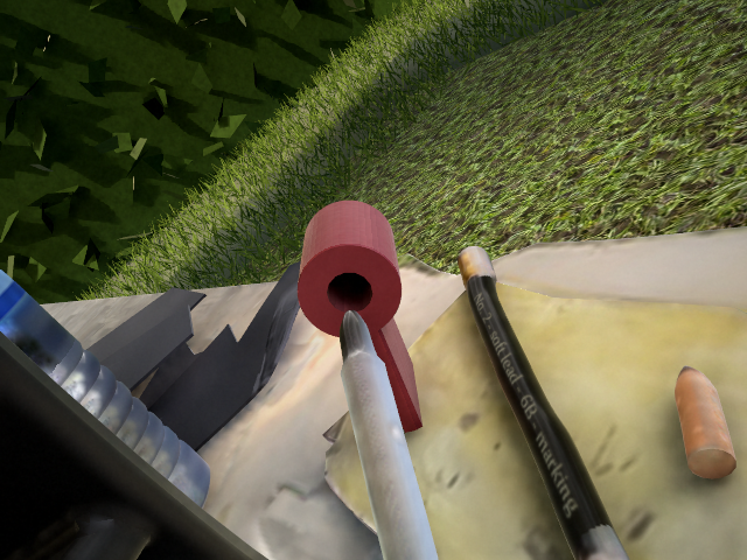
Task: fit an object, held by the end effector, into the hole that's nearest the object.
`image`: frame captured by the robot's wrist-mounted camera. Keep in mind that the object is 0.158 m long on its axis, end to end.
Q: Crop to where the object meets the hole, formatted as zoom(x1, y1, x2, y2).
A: zoom(240, 190, 450, 400)
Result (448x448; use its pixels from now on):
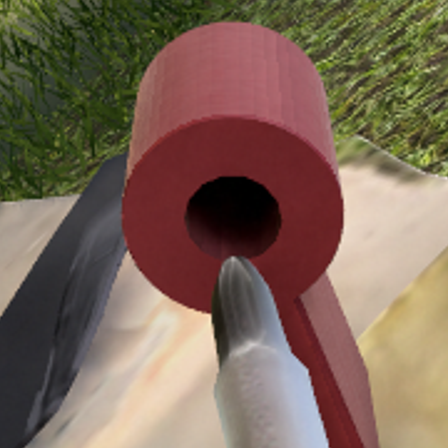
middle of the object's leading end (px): (235, 266)
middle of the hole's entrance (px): (233, 219)
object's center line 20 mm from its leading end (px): (258, 368)
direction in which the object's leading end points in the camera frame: [-0.15, -0.50, 0.85]
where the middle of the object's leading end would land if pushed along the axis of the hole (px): (234, 201)
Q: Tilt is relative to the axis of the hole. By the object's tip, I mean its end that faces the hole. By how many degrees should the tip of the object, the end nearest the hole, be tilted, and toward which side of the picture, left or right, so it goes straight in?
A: 7° to the right
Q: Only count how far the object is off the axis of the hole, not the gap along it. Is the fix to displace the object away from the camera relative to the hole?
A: Yes
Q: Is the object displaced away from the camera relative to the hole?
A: No
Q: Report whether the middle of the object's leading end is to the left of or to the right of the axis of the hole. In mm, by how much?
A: right, 0.2 mm
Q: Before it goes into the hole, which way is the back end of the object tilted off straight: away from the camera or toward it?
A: The back end is tilted 6° away from the camera.
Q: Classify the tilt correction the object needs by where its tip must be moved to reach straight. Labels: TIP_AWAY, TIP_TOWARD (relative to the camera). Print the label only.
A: TIP_AWAY
